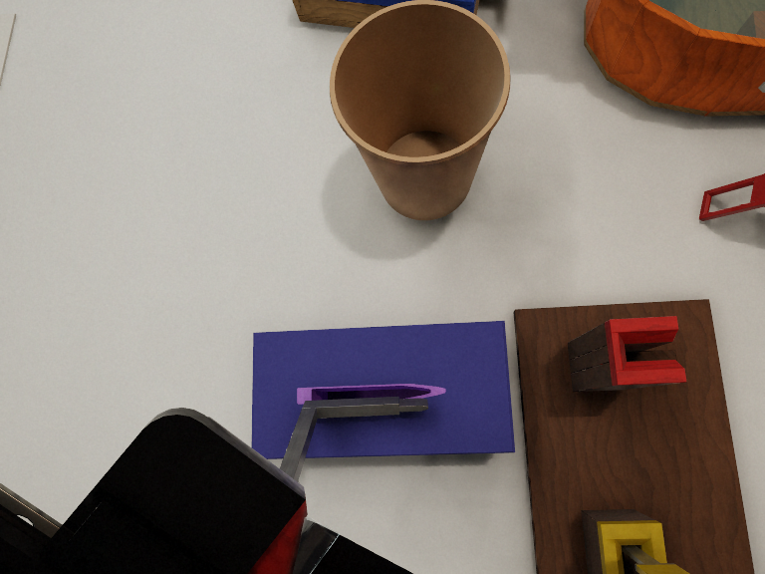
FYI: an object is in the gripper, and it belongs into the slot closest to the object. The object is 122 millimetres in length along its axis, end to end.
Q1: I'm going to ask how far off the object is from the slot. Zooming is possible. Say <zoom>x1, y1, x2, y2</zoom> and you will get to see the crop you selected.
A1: <zoom>160, 204, 530, 574</zoom>
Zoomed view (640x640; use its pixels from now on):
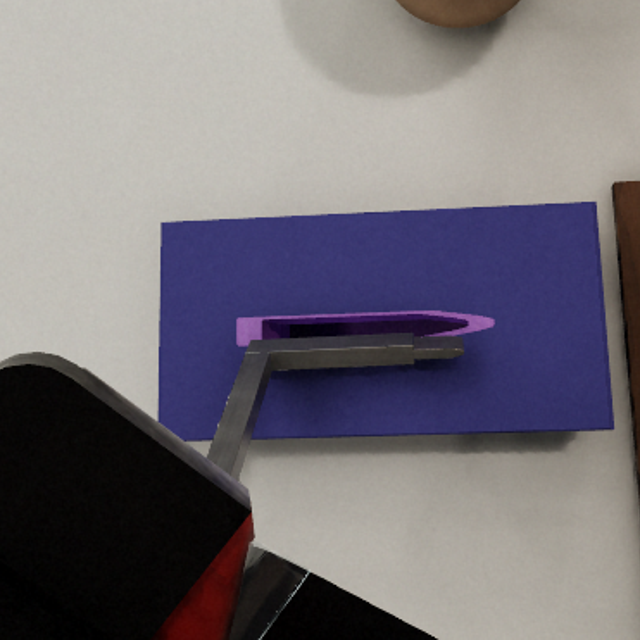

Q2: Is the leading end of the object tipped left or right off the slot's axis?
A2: Left

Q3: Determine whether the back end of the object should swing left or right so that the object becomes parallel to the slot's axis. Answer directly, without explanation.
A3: Left

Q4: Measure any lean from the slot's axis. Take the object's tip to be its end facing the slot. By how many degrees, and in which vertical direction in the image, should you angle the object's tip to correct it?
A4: 26.6° down

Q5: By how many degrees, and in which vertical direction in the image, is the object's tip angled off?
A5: 26.6° up

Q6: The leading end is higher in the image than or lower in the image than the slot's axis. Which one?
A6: Lower
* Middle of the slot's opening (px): x=363, y=327
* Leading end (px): x=356, y=344
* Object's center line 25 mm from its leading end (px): x=349, y=395
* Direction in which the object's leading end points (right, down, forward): [0.03, -0.25, 0.97]

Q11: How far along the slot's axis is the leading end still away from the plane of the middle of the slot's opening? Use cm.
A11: Can't tell exactly from nearly end-on: about 0 to 1.4 cm. A look from the side would help.
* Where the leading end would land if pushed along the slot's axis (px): x=360, y=344
